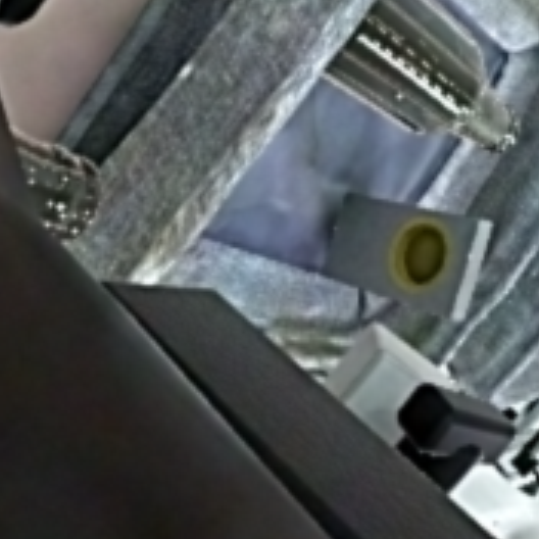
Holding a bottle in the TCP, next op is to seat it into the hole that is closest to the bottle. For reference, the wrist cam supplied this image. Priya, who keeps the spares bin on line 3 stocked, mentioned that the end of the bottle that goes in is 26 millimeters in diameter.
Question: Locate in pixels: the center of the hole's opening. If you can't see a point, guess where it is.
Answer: (419, 254)
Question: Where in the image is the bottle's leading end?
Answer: (73, 201)
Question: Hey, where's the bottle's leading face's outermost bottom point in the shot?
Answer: (59, 243)
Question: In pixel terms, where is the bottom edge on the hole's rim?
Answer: (412, 285)
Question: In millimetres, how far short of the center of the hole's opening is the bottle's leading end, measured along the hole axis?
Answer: Unclear at this size: about 183 to 220 mm. A closer look would help.
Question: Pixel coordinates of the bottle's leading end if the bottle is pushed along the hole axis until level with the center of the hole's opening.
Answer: (416, 269)
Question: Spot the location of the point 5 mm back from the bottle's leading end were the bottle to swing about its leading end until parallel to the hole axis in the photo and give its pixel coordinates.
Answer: (59, 198)
